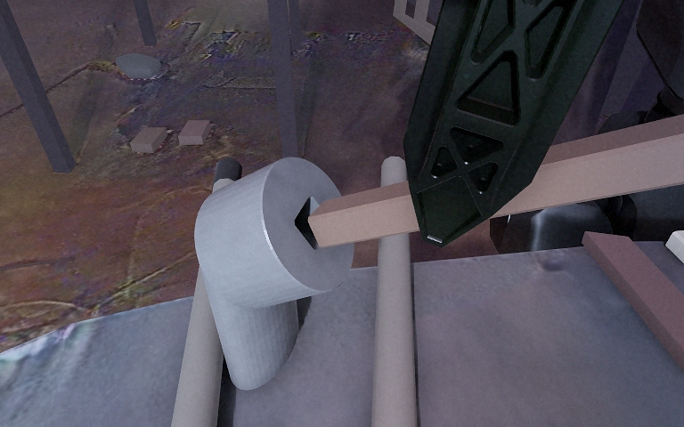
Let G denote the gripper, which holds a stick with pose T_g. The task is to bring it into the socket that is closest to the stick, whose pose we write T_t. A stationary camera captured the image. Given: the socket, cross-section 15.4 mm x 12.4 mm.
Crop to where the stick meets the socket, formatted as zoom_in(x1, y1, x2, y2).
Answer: zoom_in(270, 130, 450, 310)
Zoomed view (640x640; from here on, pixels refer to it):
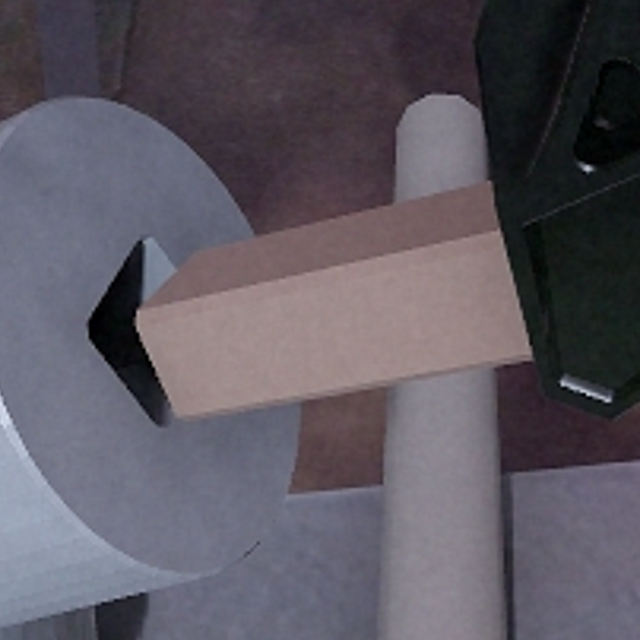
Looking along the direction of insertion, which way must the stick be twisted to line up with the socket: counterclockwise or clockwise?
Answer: counterclockwise
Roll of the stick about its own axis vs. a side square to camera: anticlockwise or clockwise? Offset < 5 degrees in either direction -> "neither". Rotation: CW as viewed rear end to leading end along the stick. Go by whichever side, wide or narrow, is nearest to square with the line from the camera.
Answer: anticlockwise
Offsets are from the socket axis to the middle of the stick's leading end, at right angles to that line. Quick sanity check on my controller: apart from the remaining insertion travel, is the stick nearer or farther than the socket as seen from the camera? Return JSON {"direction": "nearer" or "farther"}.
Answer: {"direction": "farther"}
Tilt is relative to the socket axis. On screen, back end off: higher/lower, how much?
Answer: Lower, 6°
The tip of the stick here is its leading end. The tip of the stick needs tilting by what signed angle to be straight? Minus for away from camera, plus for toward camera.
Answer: -2°
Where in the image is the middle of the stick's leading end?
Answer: (190,334)
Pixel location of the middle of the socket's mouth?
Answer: (154,329)
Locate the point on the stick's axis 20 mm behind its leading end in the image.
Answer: (388,293)
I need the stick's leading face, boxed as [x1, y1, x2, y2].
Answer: [130, 247, 245, 427]
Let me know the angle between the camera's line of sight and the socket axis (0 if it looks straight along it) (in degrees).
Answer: 53 degrees
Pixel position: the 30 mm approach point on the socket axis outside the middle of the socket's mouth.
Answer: (438,226)
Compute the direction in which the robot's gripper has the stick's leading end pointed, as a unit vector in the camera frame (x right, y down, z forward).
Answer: [-0.84, 0.18, 0.51]
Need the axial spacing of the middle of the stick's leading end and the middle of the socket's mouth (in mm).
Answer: 2.9 mm
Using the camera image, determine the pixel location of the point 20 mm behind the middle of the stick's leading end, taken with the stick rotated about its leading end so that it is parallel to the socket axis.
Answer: (376,268)
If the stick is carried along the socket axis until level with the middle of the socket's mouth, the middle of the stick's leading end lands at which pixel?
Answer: (166,343)
